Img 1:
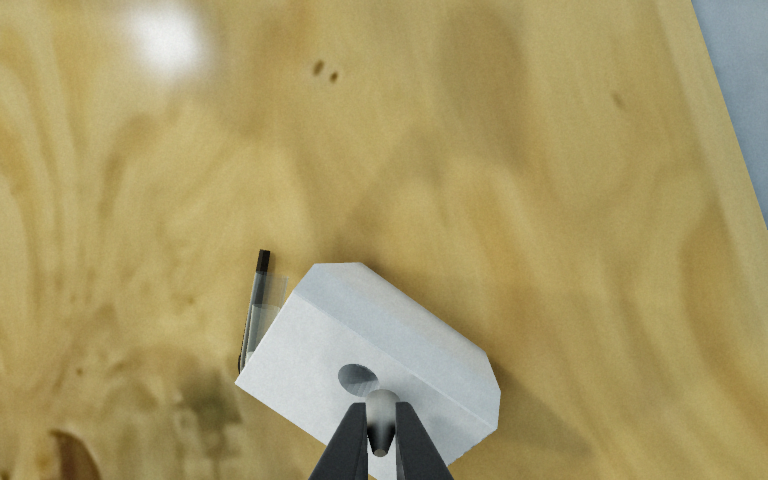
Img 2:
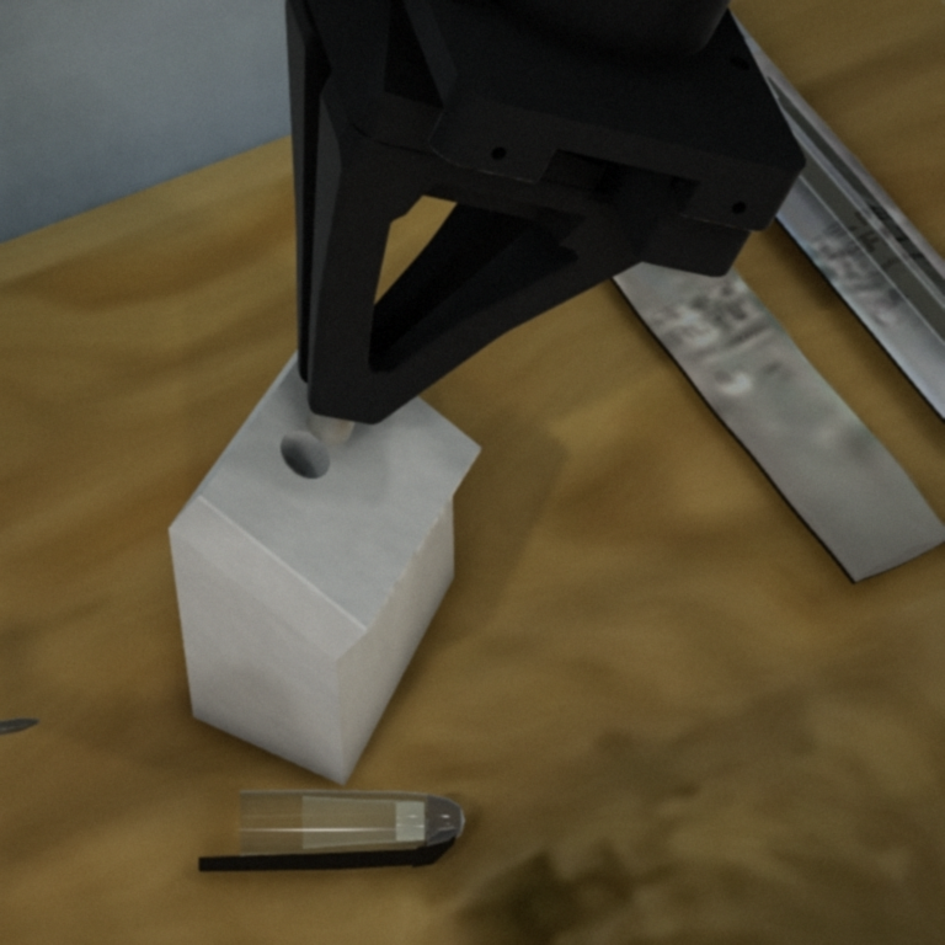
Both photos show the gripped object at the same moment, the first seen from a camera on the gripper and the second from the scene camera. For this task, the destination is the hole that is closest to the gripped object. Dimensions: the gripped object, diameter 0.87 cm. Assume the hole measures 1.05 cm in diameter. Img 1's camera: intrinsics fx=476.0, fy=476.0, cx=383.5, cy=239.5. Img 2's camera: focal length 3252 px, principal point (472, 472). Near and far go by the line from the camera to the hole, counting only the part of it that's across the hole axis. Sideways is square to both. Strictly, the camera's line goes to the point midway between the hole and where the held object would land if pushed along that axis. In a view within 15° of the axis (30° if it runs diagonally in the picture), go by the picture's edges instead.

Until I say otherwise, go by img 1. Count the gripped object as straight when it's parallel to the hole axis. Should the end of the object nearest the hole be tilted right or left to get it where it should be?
right
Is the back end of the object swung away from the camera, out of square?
No
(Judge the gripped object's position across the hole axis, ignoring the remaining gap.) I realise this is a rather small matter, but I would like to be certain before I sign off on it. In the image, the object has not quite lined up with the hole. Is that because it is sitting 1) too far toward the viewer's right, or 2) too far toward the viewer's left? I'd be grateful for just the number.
1
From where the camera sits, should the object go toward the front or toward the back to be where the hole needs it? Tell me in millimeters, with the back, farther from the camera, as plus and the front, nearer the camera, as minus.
-2.4 mm
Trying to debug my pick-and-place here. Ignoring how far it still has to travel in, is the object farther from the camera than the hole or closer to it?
Farther
